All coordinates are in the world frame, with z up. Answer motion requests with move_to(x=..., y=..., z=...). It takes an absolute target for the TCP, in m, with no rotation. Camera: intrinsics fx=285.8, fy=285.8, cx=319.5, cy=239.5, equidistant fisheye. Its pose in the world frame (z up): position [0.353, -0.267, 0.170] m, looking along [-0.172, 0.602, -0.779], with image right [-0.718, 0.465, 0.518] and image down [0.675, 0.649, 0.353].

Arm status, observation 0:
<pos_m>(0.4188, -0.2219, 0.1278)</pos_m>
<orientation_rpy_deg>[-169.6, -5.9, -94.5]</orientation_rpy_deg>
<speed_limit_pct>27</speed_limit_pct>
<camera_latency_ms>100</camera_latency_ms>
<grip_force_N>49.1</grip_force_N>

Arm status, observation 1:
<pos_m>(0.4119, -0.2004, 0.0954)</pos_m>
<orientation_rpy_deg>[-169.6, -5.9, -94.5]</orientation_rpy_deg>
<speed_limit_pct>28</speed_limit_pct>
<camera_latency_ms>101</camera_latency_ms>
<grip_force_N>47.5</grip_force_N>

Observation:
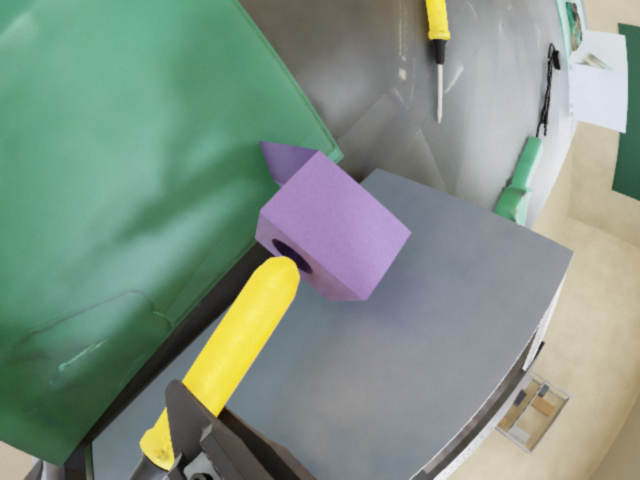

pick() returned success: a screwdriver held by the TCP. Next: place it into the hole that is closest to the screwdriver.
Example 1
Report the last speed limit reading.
28%

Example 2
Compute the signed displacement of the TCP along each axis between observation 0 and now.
(-0.0069, 0.0215, -0.0324)

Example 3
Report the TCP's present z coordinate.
0.0954 m

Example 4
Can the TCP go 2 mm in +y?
move_to(x=0.4119, y=-0.1984, z=0.0954)
